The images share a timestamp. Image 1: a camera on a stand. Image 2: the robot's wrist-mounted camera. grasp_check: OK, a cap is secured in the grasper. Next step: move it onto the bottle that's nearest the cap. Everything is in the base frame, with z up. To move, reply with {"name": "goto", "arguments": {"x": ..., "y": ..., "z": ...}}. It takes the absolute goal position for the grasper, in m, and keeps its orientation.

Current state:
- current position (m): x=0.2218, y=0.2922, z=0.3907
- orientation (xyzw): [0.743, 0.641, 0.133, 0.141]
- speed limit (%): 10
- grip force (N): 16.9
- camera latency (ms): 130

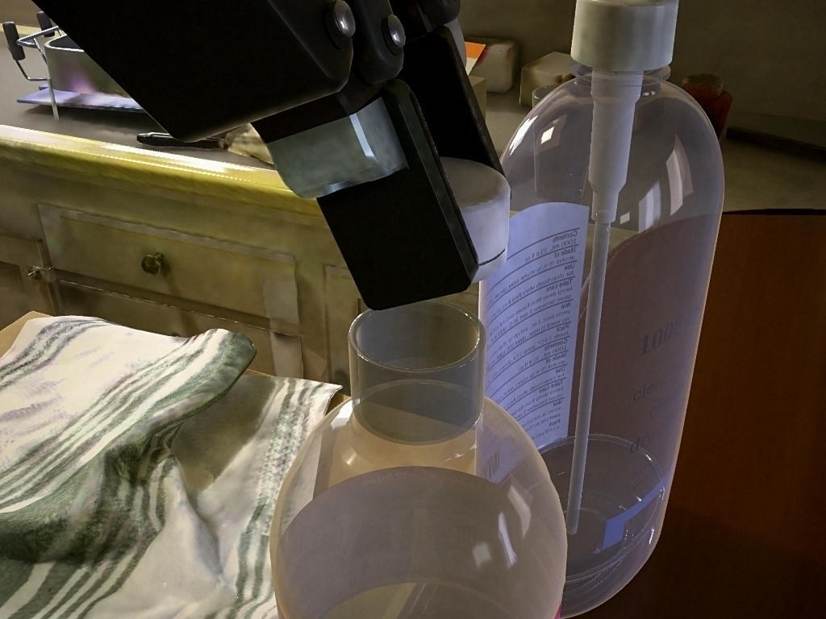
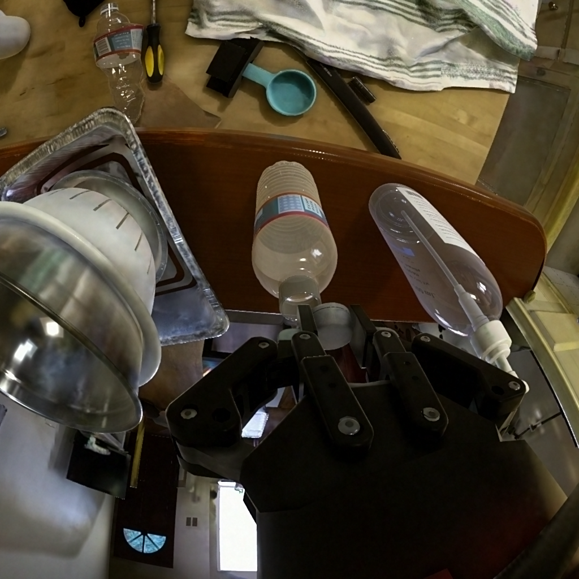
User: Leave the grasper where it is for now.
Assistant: {"name": "goto", "arguments": {"x": 0.2218, "y": 0.2922, "z": 0.3907}}
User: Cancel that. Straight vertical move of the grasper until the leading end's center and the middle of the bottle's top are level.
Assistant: {"name": "goto", "arguments": {"x": 0.2218, "y": 0.2922, "z": 0.3822}}
